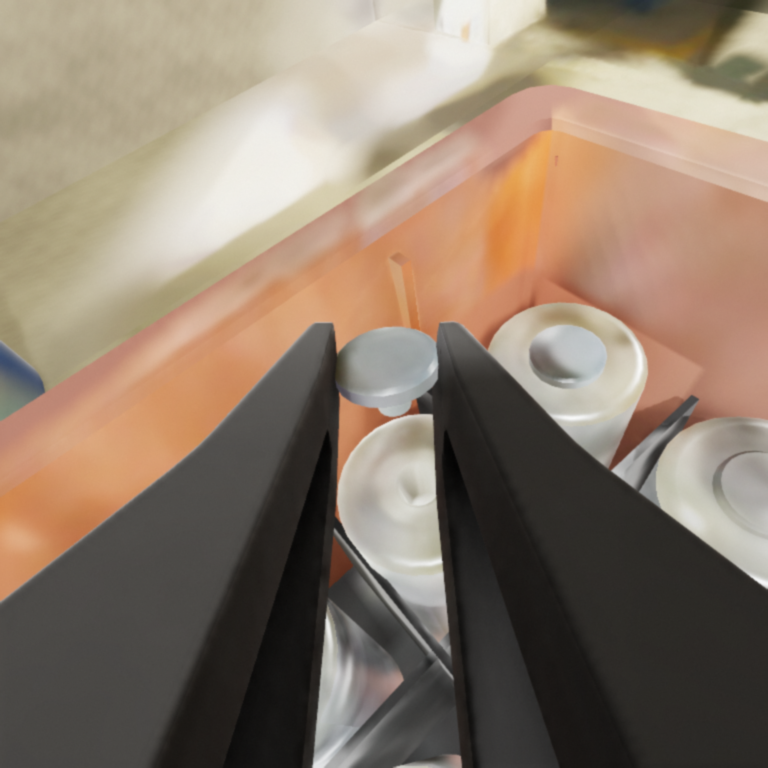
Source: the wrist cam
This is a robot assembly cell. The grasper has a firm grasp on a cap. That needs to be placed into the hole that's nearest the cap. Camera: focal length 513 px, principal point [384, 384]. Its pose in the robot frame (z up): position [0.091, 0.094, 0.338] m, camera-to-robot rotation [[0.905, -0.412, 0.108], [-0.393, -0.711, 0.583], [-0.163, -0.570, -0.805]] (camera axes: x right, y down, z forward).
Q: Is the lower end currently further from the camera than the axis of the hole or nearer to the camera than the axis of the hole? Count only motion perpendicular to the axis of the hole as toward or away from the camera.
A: Further

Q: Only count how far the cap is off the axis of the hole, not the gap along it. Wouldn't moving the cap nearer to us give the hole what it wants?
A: Yes
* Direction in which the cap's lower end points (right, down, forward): [0.16, 0.75, 0.65]

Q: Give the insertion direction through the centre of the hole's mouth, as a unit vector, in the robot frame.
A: [0.00, 0.00, -1.00]
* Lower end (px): [394, 404]
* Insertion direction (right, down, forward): [0.16, 0.57, 0.81]
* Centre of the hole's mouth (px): [418, 484]

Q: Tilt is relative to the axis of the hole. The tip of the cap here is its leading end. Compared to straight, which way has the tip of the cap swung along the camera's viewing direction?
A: Toward the camera

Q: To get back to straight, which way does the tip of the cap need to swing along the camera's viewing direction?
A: Away from the camera

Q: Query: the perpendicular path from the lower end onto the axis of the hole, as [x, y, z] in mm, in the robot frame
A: [0.0, -1.8, 0.0]
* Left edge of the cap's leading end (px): [378, 408]

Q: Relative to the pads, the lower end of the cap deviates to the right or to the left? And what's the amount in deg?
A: 9 deg right
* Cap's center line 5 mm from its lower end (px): [389, 380]
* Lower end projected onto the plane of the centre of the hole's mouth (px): [414, 476]
